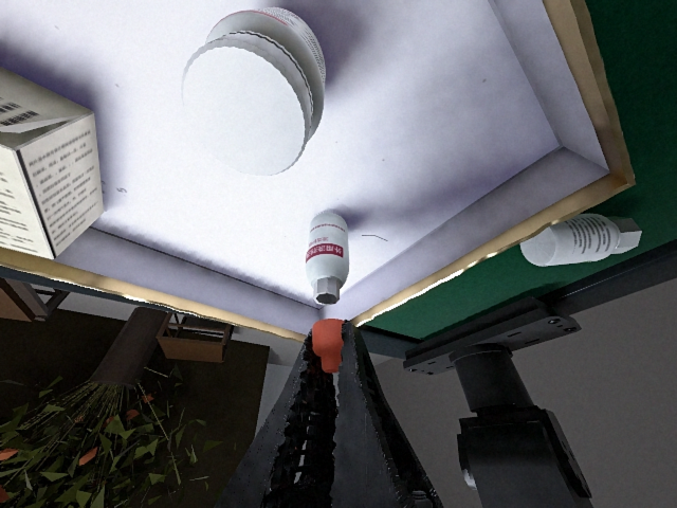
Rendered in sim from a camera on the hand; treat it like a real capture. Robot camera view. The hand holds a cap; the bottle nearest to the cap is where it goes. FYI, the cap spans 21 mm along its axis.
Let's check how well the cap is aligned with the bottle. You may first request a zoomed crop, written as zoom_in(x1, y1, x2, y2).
zoom_in(270, 270, 380, 380)
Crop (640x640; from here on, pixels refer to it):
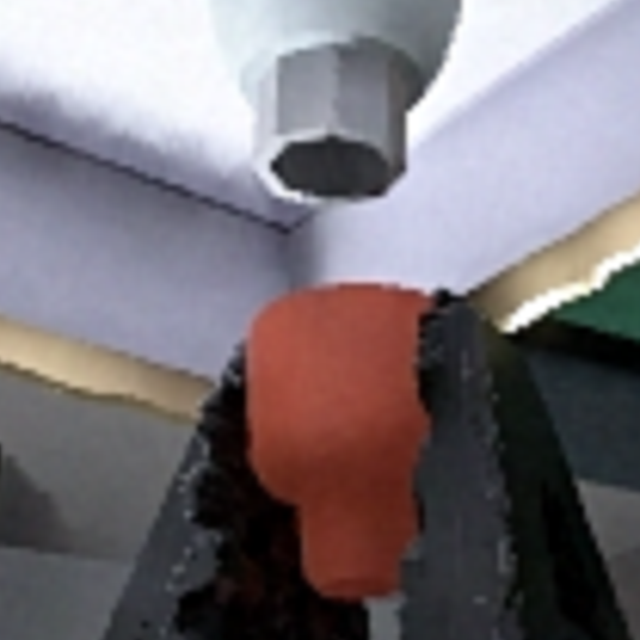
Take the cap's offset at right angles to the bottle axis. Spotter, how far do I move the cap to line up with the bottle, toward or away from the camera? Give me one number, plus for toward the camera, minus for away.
+4.6 mm
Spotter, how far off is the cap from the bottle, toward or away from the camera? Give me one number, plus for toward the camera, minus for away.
-4.6 mm
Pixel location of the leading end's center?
(356, 329)
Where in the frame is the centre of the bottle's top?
(330, 169)
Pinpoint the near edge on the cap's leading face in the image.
(357, 281)
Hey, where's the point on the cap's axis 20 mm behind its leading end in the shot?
(359, 574)
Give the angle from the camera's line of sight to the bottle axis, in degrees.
59°
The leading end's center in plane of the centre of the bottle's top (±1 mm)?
no
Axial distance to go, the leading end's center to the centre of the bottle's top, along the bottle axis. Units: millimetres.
13.4 mm
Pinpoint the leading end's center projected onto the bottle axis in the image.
(329, 306)
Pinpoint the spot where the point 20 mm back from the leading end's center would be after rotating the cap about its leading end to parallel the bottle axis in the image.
(357, 573)
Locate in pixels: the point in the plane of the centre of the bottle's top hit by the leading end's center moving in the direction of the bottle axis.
(355, 194)
